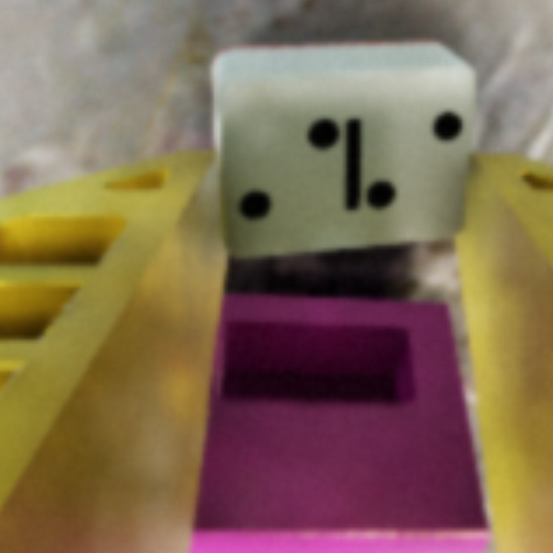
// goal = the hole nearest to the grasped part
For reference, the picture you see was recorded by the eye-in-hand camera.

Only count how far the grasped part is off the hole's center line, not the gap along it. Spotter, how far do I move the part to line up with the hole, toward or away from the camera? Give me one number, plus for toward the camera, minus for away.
-5 mm

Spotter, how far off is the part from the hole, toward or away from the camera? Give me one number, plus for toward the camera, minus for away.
+5 mm

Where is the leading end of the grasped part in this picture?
[340, 226]

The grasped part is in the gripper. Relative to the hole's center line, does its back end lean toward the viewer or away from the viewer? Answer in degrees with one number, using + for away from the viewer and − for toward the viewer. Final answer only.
17

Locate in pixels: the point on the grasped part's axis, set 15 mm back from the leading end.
[341, 111]

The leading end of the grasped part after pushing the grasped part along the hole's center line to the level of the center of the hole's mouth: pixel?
[313, 389]

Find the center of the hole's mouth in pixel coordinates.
[318, 360]

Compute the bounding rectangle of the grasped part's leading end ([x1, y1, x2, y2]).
[219, 194, 468, 264]

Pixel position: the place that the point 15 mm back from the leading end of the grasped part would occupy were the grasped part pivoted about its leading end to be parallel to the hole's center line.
[355, 131]

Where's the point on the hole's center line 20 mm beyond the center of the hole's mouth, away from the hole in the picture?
[332, 272]

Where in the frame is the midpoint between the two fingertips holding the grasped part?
[344, 190]

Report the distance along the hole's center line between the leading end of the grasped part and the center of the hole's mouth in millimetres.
34 mm

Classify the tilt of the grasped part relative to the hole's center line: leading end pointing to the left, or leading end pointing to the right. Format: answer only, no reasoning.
Right

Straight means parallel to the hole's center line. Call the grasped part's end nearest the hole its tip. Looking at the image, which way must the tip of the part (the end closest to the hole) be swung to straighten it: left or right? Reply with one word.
left

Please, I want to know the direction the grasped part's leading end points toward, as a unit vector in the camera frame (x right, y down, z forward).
[-0.03, 0.95, 0.32]

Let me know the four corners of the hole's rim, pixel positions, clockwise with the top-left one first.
[224, 320], [408, 327], [417, 403], [215, 399]

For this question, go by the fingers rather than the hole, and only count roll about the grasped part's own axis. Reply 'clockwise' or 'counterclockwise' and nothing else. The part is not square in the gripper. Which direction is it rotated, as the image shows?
counterclockwise

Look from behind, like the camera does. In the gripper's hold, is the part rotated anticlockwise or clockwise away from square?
It's rotated anticlockwise by 11 degrees.

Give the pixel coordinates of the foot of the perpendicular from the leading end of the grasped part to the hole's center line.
[344, 199]

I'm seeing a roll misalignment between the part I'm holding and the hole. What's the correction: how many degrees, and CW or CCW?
8° CW

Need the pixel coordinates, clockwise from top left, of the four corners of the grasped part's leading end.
[219, 212], [434, 194], [468, 240], [226, 264]

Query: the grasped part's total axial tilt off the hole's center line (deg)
18
